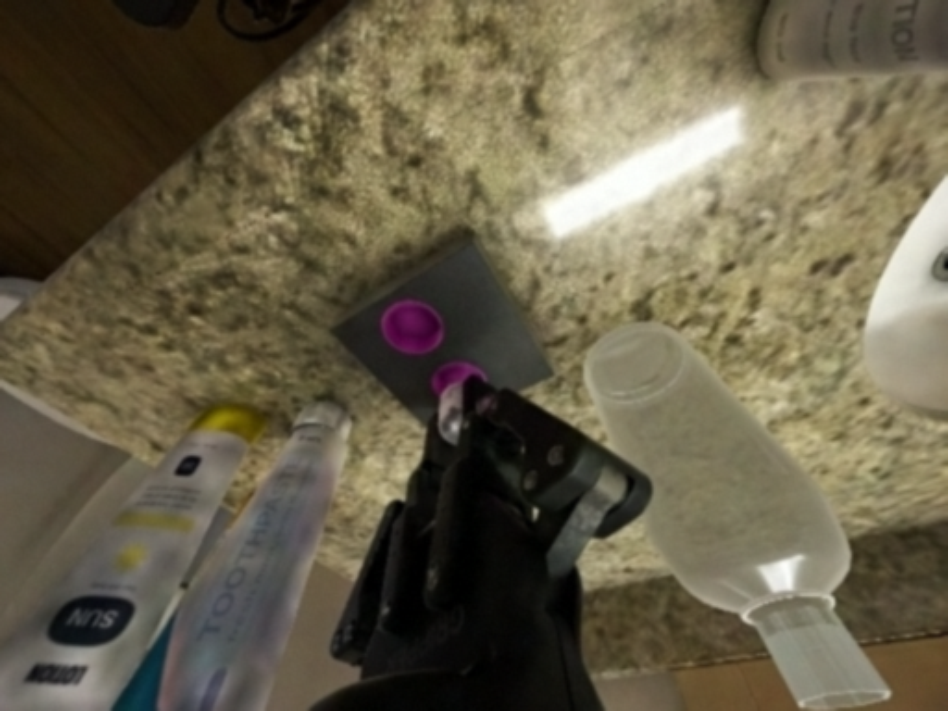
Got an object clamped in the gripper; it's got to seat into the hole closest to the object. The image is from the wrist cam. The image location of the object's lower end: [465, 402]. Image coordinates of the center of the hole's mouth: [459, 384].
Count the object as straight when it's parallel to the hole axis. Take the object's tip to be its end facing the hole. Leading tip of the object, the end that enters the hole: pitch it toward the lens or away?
Toward the lens
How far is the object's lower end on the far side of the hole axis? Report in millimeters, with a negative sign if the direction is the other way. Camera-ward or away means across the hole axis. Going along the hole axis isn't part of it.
-1.0
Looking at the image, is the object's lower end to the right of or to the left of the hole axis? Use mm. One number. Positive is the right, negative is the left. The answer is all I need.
4.3
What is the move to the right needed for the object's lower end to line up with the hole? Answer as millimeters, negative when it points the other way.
-4.3
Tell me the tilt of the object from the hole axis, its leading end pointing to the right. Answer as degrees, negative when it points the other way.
-3
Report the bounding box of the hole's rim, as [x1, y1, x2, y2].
[433, 364, 484, 402]
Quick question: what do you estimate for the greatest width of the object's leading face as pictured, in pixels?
50
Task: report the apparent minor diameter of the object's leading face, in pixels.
40
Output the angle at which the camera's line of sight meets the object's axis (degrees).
38
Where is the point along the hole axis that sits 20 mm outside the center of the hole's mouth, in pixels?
[457, 407]
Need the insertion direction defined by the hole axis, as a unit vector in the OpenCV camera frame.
[0.01, -0.58, 0.81]
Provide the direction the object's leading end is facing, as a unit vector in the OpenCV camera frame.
[-0.04, -0.50, 0.86]
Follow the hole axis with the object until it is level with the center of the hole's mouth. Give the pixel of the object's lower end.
[466, 383]
